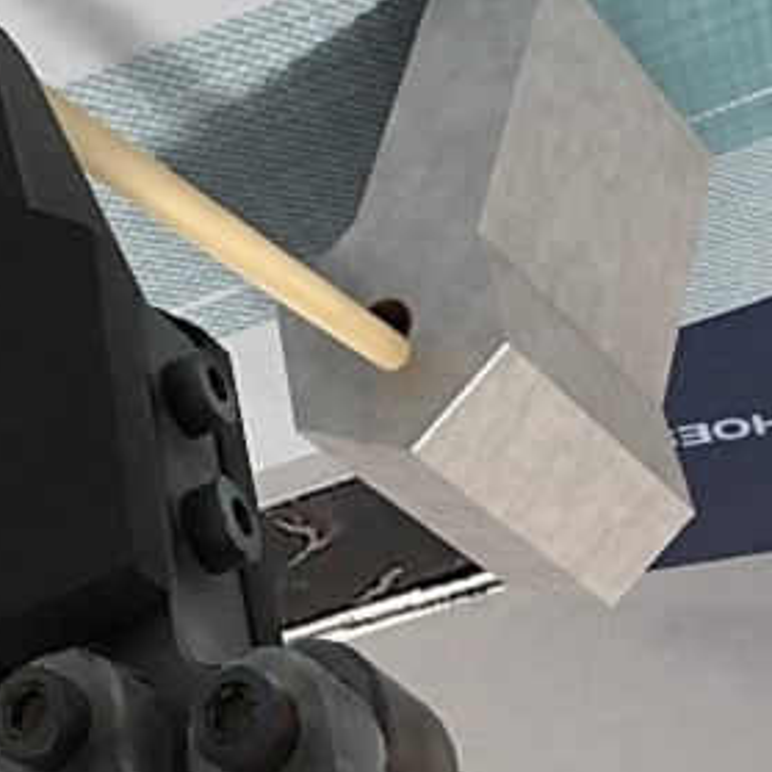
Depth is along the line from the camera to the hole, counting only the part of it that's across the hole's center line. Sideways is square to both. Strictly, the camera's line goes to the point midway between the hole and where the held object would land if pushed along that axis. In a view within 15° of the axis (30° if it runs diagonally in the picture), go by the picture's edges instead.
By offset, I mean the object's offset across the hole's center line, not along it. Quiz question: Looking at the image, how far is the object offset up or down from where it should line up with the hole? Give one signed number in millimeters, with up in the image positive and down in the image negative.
-1.9 mm
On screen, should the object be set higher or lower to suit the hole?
higher
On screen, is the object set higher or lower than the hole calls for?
lower
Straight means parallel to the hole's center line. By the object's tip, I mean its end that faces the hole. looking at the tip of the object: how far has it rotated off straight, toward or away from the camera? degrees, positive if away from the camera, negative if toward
+11°
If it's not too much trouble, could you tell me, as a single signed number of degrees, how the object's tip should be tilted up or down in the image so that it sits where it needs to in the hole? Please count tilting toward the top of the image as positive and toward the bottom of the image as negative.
-2°
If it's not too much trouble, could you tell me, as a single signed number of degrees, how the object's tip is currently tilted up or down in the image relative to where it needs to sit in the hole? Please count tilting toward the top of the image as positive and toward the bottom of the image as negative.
+2°
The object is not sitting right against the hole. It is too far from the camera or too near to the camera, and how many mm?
Too near to the camera, by 3.7 mm.
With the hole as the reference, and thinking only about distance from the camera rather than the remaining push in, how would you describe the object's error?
Closer to the camera than the target
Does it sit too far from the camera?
No.
